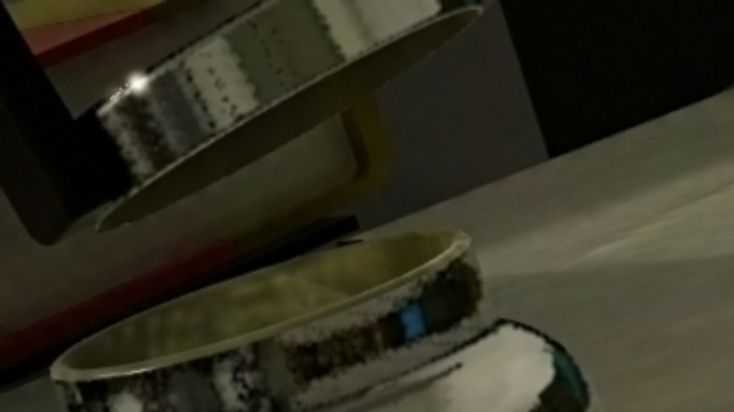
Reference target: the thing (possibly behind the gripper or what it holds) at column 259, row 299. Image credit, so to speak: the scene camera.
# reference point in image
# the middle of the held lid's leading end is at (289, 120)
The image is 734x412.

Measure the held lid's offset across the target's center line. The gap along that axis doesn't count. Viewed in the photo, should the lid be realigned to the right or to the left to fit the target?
Left
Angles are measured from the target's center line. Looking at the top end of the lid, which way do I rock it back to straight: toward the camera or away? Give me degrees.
Toward the camera, 11°
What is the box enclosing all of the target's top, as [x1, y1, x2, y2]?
[49, 226, 467, 374]
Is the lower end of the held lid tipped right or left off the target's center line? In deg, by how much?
right, 12 degrees
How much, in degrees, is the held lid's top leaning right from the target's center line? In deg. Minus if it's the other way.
-12
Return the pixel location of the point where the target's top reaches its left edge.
(45, 367)
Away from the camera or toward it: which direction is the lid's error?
Away from the camera.
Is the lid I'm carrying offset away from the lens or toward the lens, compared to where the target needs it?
It's offset away from the lens.
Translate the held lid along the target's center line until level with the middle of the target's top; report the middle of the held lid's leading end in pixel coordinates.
(335, 260)
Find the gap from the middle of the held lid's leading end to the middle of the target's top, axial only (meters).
0.0209 m
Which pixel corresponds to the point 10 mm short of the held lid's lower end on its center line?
(253, 58)
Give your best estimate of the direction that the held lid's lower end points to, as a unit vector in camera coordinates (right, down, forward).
[0.50, 0.86, 0.05]
